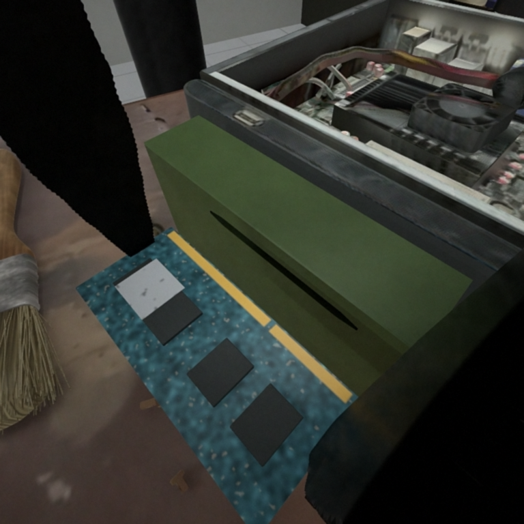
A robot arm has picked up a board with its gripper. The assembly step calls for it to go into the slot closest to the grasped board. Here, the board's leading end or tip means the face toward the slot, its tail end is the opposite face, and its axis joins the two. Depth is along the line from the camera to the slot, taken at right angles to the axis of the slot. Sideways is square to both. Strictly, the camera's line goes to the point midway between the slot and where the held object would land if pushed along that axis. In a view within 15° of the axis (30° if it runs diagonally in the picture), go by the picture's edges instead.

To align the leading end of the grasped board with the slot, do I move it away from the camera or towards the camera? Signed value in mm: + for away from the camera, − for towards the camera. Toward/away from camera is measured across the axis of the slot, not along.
19.9
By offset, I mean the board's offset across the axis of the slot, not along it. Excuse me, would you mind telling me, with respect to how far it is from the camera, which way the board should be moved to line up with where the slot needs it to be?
Farther from the camera
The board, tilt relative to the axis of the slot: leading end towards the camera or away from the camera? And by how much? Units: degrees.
0.9° away
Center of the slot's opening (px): (273, 262)
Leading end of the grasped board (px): (248, 298)
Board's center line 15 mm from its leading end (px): (202, 338)
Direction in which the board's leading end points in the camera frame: [0.71, -0.58, 0.40]
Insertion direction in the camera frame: [0.71, -0.59, 0.39]
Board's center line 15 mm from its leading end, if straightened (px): (202, 338)
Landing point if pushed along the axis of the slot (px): (302, 251)
